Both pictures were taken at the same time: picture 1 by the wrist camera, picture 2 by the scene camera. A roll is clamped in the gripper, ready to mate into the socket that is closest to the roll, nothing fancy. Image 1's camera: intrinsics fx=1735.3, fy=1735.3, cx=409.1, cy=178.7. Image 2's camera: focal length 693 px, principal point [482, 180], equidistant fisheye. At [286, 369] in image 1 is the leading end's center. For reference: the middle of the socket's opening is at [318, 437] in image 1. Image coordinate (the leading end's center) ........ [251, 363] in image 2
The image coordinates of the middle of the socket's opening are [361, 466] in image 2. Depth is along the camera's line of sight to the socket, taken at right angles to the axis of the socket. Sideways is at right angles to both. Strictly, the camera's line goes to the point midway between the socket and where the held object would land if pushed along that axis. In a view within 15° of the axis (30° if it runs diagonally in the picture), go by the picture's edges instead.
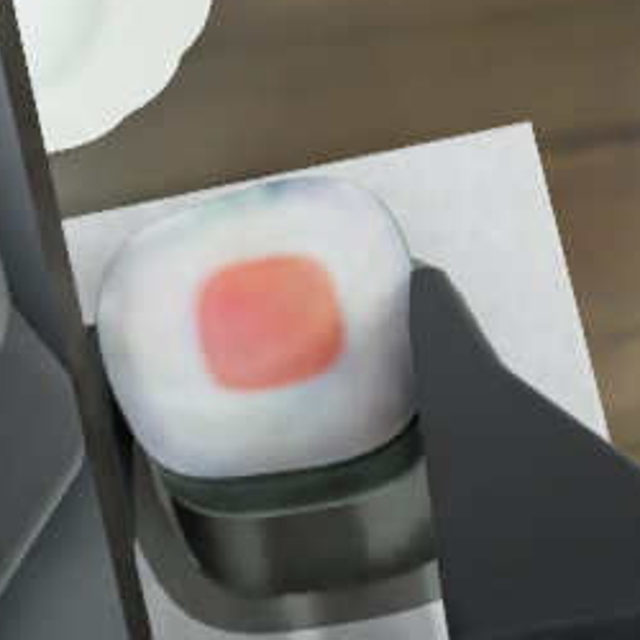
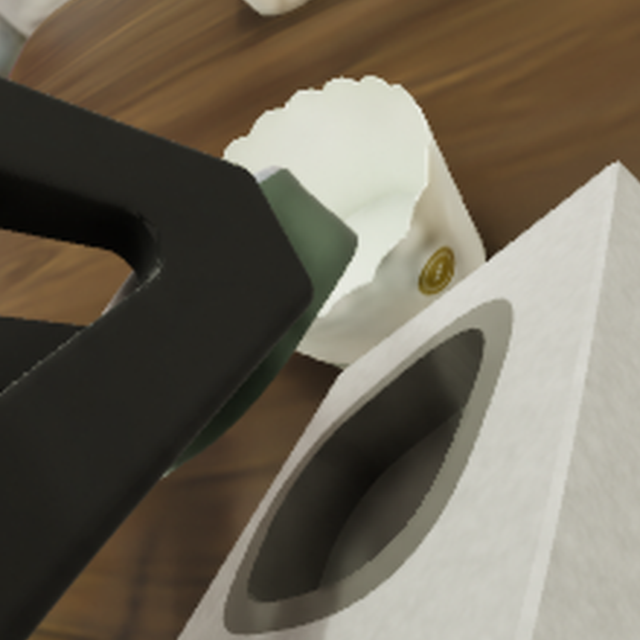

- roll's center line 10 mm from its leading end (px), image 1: [272, 334]
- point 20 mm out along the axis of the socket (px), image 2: [225, 348]
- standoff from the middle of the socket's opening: 16.7 mm
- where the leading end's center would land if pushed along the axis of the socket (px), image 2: [362, 459]
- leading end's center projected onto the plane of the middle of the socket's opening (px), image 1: [311, 427]
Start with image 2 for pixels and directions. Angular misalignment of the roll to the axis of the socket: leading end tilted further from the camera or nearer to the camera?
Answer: further
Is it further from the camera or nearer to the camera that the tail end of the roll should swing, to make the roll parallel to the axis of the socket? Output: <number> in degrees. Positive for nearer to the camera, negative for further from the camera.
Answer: -3
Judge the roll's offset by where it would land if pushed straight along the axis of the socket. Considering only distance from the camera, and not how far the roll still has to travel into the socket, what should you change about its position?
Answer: Move it closer to the camera
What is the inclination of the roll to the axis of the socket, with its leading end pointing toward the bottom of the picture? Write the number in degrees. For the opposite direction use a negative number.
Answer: -1
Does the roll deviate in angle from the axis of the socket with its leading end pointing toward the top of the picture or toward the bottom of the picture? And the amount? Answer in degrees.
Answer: 1° up
